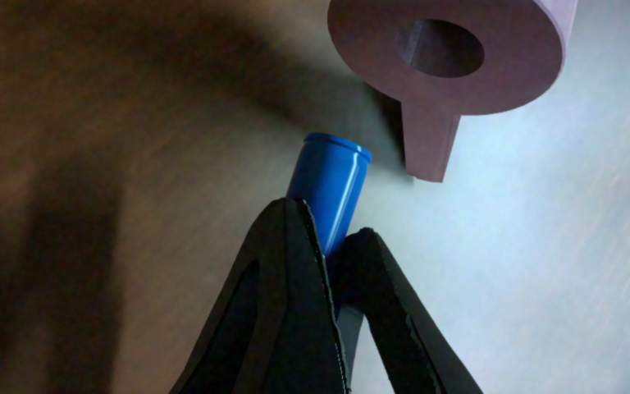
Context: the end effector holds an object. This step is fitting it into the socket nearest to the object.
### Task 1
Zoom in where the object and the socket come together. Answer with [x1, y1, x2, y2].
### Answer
[180, 0, 560, 380]
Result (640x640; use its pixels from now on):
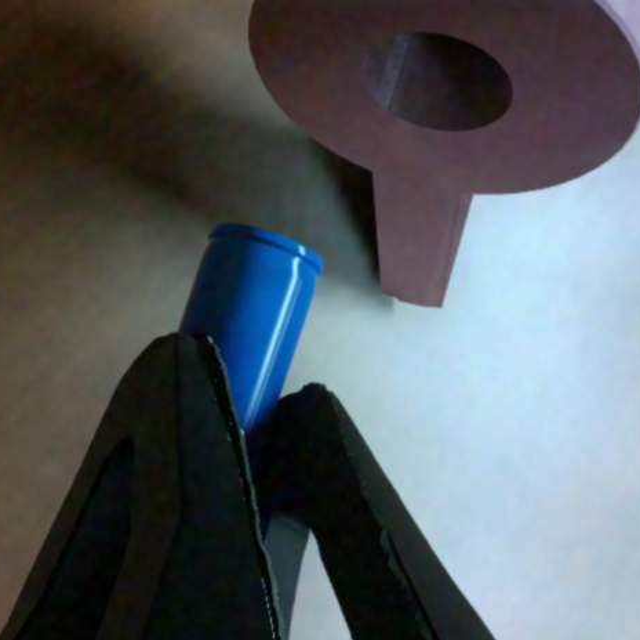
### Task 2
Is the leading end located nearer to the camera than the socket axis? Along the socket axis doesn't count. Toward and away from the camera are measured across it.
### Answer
no
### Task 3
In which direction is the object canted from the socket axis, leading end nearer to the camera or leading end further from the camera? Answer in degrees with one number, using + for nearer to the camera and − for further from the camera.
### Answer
10
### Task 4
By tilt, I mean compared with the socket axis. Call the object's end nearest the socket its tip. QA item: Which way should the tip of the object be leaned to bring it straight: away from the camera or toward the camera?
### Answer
The tip should be leaned 10° away from the camera.
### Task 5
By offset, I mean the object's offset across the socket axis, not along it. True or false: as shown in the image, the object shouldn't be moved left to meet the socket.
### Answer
True
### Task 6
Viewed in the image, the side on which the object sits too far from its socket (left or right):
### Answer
Left
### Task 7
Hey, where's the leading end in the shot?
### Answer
(267, 247)
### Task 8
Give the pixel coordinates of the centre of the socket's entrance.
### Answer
(435, 84)
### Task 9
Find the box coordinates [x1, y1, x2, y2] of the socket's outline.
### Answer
[361, 32, 512, 131]
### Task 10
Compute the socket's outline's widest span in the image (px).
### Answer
153 px
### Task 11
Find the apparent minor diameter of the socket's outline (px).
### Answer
94 px
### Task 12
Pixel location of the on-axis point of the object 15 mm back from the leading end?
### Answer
(230, 358)
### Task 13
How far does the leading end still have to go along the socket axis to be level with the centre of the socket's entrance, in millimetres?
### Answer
28 mm
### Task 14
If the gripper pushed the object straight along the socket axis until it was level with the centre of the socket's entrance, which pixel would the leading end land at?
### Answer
(328, 73)
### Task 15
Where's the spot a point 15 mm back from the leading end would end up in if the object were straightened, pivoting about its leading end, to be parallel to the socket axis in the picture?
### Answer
(229, 352)
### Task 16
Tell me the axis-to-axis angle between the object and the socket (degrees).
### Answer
10 deg
